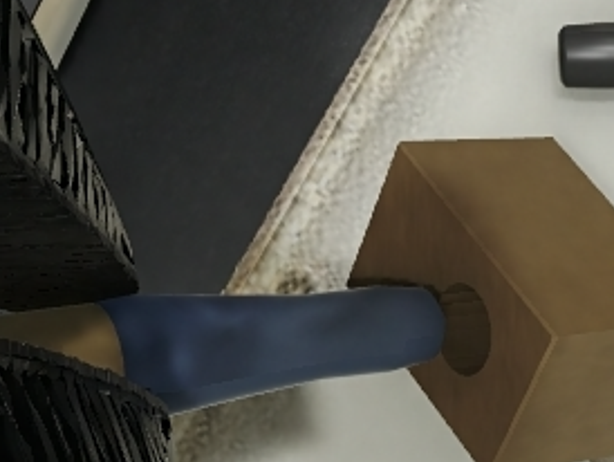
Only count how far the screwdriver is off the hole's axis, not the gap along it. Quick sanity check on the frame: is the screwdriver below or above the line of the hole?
Above
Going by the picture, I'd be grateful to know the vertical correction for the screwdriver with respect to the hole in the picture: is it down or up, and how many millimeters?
Down, 1.3 mm
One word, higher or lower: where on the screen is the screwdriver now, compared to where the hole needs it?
higher
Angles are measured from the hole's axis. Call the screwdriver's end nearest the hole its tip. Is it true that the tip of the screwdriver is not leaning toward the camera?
No
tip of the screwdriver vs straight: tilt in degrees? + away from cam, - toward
-2.1°
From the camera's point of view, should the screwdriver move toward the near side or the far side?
Toward the near side.
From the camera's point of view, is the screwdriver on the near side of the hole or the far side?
The far side.
